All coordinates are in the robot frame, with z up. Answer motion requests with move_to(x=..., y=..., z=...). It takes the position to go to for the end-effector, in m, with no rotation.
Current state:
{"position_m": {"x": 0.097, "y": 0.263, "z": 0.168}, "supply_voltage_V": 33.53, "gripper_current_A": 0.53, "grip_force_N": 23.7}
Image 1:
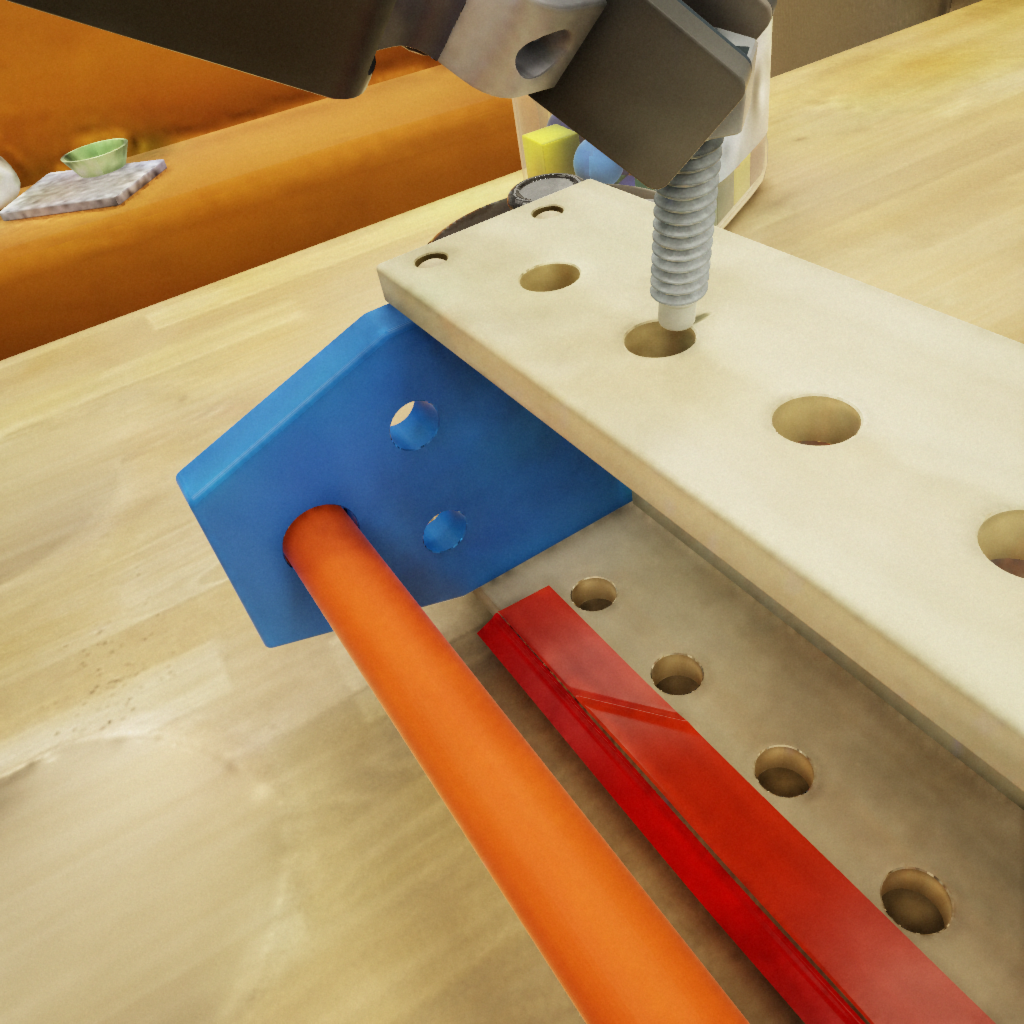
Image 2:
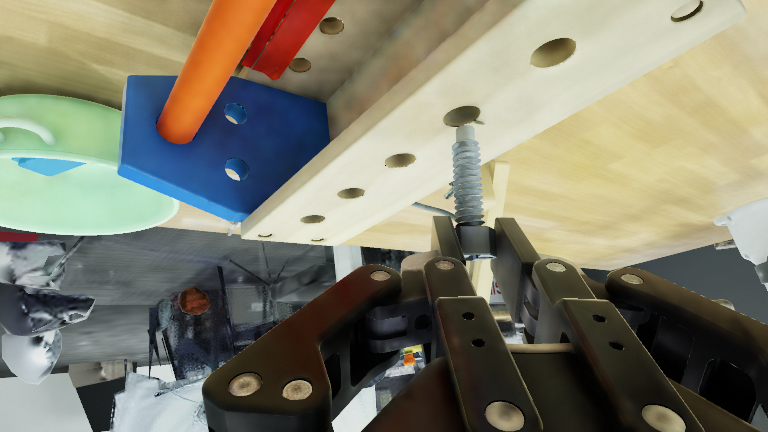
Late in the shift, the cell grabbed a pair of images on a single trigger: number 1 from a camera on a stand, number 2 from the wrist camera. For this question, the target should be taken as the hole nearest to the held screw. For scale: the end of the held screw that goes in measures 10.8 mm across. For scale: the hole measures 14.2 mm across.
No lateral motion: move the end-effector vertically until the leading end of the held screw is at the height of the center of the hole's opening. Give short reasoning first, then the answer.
Now at {"x": 0.097, "y": 0.263, "z": 0.168}
Move by {"x": 0.000, "y": 0.000, "z": -0.003}
x: 0.097 + 0.000 = 0.097
y: 0.263 + 0.000 = 0.263
z: 0.168 - 0.003 = 0.165
=> move_to(x=0.097, y=0.263, z=0.165)
